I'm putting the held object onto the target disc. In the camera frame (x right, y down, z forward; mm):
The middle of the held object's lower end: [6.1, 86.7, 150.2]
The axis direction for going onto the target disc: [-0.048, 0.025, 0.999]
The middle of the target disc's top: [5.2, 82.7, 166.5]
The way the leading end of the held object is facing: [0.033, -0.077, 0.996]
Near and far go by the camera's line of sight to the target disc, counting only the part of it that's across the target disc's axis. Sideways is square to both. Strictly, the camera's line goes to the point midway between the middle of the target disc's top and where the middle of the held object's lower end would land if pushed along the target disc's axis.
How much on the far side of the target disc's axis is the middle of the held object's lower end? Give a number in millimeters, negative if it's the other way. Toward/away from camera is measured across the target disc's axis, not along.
4.4

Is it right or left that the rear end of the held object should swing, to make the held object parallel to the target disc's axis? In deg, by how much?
right, 6 degrees

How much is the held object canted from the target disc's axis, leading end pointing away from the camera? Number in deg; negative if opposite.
-5
